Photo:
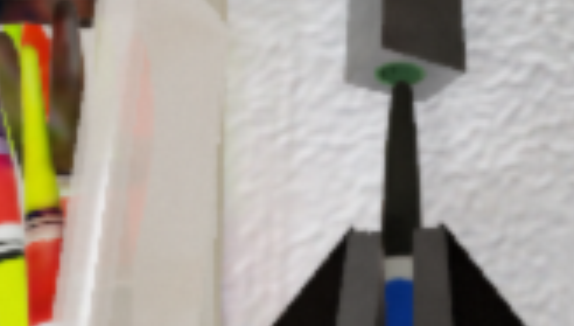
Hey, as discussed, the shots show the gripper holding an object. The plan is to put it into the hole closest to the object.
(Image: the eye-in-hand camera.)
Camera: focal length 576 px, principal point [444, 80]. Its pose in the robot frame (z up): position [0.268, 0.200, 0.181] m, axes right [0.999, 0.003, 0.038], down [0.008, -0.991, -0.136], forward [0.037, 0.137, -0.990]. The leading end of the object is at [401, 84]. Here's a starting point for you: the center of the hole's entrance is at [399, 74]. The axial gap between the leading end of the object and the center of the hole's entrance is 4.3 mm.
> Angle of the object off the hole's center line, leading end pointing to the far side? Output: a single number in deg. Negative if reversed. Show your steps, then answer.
If it were straight, the object would be seen about 62° from end-on
It's seen about 62° from end-on
Its rear end leans 62 - 62 = 0°
So: 0

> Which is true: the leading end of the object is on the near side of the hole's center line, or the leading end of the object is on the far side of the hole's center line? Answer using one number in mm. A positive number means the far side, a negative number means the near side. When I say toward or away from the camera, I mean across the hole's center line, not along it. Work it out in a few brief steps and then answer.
Leading end at [401, 84], hole at [399, 74]
Gap along the axis ≈ 4.3 mm
Pushed straight in, it lands at [401, 68]
Its miss has a component of 5.6 px to the near side
Scale that way ≈ 1.95 px/mm
Offset = 5.6 / 1.95 = 2.9 mm
So: -2.9

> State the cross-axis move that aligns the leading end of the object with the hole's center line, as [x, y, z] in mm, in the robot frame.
[-0.5, -1.0, -2.7]

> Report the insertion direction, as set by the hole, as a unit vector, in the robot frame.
[-0.03, 0.94, -0.35]

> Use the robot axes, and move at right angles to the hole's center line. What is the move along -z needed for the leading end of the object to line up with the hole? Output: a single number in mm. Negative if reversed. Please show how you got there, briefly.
Move right ≈ -0.5 mm, along [1.00, 0.02, -0.04]
Move to the far side ≈ 2.9 mm, along [-0.03, -0.35, -0.94]
z: -0.5 × -0.04 + 2.9 × -0.94 = -2.7 mm
So: 2.7

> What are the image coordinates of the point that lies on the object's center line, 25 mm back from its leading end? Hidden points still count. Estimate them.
[401, 182]

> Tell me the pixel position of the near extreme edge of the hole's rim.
[399, 63]

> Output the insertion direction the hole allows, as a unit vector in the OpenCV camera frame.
[-0.04, -0.88, 0.48]

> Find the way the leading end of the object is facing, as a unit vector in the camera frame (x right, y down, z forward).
[-0.04, -0.88, 0.47]

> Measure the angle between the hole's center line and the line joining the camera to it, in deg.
61

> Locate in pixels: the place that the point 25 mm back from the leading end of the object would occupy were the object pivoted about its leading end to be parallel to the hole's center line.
[402, 181]

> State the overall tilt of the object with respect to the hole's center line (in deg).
0
